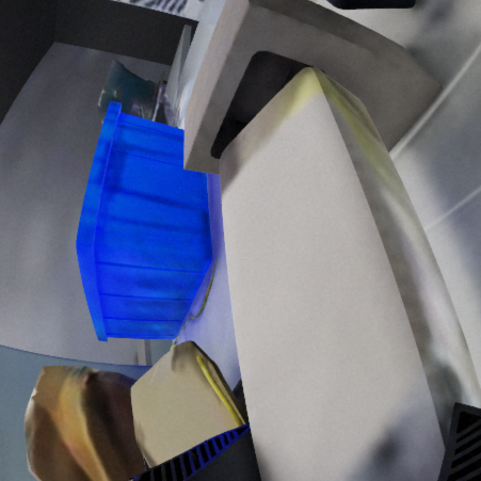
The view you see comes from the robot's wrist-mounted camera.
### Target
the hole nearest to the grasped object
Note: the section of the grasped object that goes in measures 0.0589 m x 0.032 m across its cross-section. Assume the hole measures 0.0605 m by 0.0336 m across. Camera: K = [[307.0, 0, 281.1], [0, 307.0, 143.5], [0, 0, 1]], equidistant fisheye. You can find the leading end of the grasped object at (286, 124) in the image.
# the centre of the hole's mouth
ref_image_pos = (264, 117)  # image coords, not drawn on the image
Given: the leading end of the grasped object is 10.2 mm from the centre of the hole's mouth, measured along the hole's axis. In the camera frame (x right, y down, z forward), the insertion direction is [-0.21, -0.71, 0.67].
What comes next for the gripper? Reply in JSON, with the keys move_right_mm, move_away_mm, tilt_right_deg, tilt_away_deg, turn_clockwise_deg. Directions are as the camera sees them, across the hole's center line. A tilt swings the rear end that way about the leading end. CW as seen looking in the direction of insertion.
{"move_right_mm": -8.1, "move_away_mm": 2.0, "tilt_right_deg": 2, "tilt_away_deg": -2, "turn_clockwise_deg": -15}
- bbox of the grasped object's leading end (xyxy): [220, 62, 356, 170]
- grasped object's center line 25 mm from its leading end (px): (299, 173)
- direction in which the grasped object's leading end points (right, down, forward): [-0.17, -0.74, 0.65]
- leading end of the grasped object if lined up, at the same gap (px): (268, 133)
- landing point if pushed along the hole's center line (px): (281, 108)
